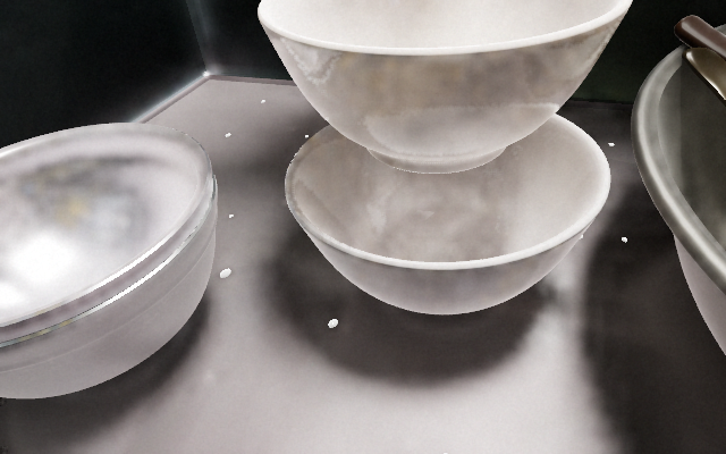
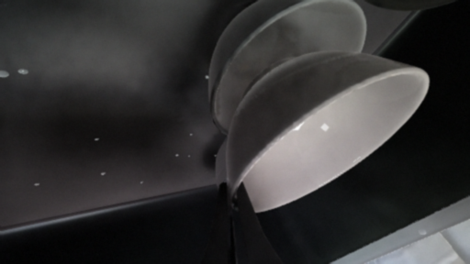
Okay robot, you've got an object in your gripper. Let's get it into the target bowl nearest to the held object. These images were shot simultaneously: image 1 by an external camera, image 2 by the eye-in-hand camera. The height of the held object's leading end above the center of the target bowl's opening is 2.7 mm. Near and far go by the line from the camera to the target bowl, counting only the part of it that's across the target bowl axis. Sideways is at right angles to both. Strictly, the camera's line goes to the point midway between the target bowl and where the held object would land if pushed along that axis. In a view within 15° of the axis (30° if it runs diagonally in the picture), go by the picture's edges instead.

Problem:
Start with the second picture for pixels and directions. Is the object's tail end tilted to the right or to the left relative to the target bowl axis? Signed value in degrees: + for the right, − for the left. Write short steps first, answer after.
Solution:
Leading end at [276, 91]
50 mm back along its center line: [323, 152]
If it were straight, that would be at [323, 154]
The difference has a component of 1.4 px to the right
At about 1.89 px/mm, that's 1.4 / 1.89 = 0.7 mm
Its tail end leans asin(0.7 / 50) = 1° that way, so its leading end points to the left
Answer: 1
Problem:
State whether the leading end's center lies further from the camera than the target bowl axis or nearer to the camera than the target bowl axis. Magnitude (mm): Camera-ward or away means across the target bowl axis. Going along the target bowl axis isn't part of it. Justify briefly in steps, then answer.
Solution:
The second picture: leading end at [276, 91], target bowl at [290, 84]
The first picture: leading end at [435, 137], target bowl at [440, 160]
Let g be the gap along the axis, d the offset away from the second picture's camera, and s the offset to the right in the second picture
s ≈ -9.9 mm
In the second picture it looks -2.0 mm out along the axis: 0.85 g + 0.52 d + 0.02 s = -2.0
In the first picture it looks 8.7 mm out along the axis: 0.86 g - 0.37 d - 0.36 s = 8.7
Solving: g = 2.6 mm, d = -7.8 mm
Answer: Nearer, 7.8 mm
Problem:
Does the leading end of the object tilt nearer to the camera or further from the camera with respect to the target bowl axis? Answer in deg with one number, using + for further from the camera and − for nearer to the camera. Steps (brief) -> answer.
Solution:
If it were straight, the object would be seen about 58° from end-on
It's seen about 57° from end-on
Its tail end leans 58 - 57 = 1° nearer to the camera, so its leading end points further from the camera
Answer: 1
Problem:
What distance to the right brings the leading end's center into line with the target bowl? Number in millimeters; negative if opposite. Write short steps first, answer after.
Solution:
Leading end at [276, 91], target bowl at [290, 84]
Gap along the axis ≈ 2.7 mm
Pushed straight in, it lands at [274, 89]
Its miss has a component of 15.5 px to the left
Scale that way ≈ 1.57 px/mm
Offset = 15.5 / 1.57 = 9.9 mm
Answer: 9.9
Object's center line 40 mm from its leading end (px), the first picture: [436, 30]
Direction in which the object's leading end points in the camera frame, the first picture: [0.07, 0.79, 0.61]
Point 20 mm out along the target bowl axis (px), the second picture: [307, 105]
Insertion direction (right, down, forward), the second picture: [-0.43, -0.76, 0.49]
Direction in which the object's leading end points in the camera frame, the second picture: [-0.43, -0.74, 0.52]
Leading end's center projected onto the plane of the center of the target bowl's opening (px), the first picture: [435, 143]
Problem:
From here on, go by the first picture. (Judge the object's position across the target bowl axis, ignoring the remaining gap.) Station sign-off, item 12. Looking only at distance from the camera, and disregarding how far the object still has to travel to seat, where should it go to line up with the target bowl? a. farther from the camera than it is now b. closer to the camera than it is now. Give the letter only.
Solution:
b
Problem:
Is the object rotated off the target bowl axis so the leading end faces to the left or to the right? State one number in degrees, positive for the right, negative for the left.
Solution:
-2
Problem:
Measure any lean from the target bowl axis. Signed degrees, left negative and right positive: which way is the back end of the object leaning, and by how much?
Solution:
+2°
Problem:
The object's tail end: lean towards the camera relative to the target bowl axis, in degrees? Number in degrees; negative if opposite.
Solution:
0
